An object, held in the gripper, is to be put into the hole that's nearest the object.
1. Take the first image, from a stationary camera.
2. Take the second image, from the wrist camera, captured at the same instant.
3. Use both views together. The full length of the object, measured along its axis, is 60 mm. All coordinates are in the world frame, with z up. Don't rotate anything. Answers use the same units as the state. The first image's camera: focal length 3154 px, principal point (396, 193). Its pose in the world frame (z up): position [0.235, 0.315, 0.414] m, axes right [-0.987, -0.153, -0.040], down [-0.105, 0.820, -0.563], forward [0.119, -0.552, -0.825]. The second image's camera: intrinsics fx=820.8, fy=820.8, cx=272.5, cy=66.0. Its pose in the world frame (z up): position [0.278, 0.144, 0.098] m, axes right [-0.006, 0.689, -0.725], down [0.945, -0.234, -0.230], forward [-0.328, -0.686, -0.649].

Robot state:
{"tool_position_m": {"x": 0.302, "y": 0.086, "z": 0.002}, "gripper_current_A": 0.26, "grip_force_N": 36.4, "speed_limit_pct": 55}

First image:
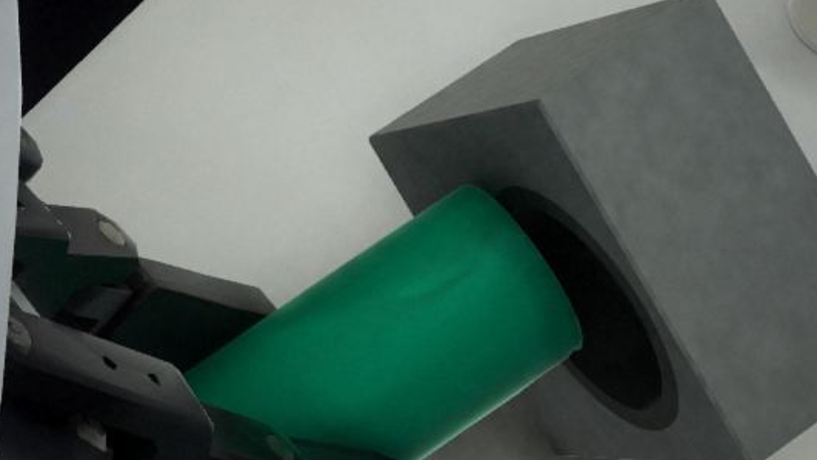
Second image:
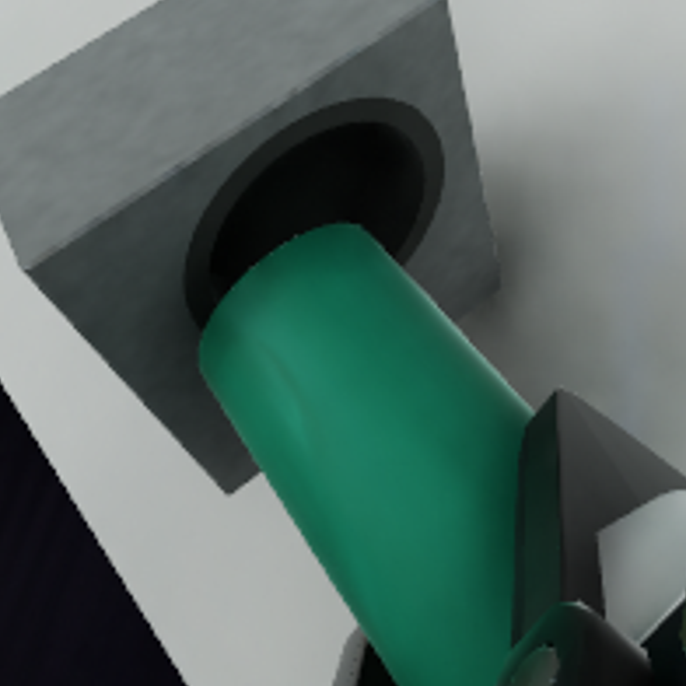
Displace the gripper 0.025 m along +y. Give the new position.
{"x": 0.302, "y": 0.111, "z": 0.002}

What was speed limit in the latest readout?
55%
